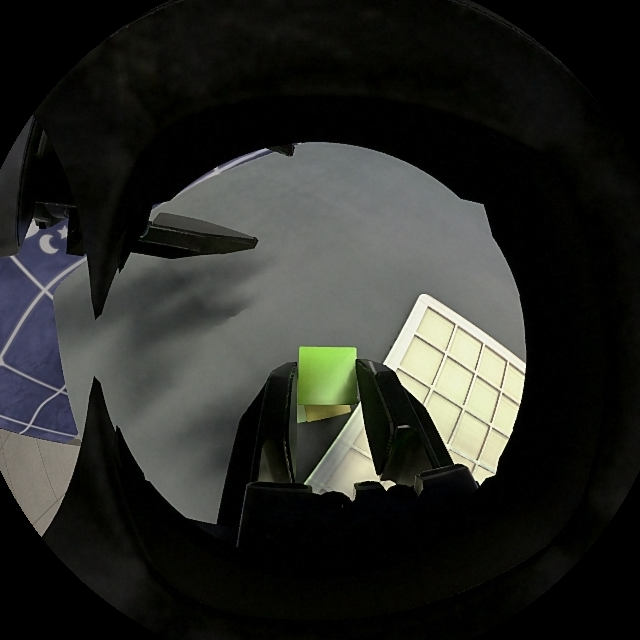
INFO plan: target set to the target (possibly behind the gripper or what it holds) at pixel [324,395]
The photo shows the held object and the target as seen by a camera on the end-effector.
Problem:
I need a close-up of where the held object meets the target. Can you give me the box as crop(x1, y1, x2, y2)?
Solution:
crop(270, 320, 390, 440)
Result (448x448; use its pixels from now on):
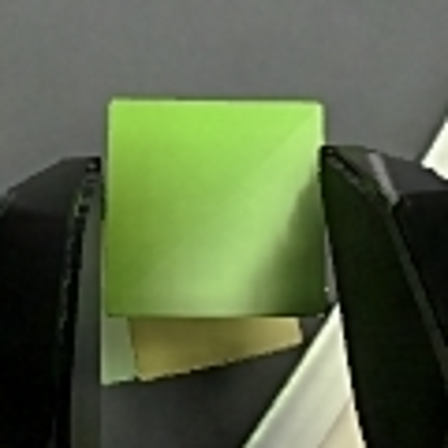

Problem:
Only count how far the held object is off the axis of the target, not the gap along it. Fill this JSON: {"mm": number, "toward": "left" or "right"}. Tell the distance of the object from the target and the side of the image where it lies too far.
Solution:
{"mm": 1.7, "toward": "left"}

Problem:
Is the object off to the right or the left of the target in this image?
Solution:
The left

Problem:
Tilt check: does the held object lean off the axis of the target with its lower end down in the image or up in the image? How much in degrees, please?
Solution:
8° up

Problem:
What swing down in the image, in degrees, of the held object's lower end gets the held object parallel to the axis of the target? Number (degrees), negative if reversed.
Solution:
8

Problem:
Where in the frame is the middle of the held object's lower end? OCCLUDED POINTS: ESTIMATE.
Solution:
(214, 210)

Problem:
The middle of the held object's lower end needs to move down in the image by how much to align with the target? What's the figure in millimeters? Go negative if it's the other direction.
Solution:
2.3

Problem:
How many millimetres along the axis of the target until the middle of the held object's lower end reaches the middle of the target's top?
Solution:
Unclear when looking along the axis: roughly 25 to 41 mm. A look from the side would help.

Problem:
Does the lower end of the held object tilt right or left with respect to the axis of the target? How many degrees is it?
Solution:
1° right

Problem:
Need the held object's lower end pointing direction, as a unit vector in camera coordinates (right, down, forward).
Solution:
[-0.04, 0.34, 0.94]

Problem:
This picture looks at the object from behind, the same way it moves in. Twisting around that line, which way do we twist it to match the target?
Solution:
Counterclockwise.

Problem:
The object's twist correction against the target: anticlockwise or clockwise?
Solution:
The twist correction is anticlockwise.

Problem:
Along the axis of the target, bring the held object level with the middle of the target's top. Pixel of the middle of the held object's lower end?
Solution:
(193, 268)

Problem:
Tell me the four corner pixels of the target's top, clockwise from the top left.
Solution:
(105, 220), (264, 188), (304, 343), (139, 380)

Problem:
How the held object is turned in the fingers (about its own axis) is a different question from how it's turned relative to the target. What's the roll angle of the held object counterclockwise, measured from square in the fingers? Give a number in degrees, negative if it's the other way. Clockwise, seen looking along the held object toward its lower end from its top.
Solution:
-1

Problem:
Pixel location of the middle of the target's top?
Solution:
(204, 282)
